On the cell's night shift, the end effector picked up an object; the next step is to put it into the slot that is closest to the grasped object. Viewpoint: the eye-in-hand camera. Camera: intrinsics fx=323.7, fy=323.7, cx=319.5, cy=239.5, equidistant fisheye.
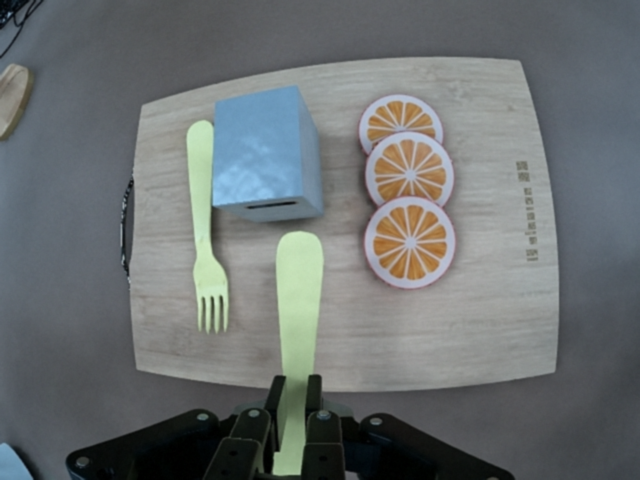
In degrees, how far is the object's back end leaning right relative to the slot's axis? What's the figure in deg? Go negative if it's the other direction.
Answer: -3.1

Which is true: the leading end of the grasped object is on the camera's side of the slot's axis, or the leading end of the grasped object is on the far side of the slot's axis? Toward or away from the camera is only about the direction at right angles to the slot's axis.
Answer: camera's side

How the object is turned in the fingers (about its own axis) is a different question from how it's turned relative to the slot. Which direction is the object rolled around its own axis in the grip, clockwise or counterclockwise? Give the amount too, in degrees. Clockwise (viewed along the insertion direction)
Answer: 0.4° counterclockwise

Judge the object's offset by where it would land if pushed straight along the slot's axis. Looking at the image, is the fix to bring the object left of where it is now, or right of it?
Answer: The fix is to bring it left.

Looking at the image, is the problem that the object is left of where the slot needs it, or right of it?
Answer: It's right of it.

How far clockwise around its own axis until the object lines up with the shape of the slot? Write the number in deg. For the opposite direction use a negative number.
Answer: -8.6
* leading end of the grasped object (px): [299, 230]
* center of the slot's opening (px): [271, 205]
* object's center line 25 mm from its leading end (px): [299, 283]
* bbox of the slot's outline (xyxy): [245, 201, 297, 209]
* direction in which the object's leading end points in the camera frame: [-0.01, -1.00, 0.09]
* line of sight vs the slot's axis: 78.1°
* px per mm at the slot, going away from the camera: 0.4
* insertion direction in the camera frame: [-0.06, -0.99, 0.09]
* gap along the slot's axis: 15.5 mm
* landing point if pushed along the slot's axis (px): [297, 199]
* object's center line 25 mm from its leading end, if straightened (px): [302, 283]
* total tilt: 3.2°
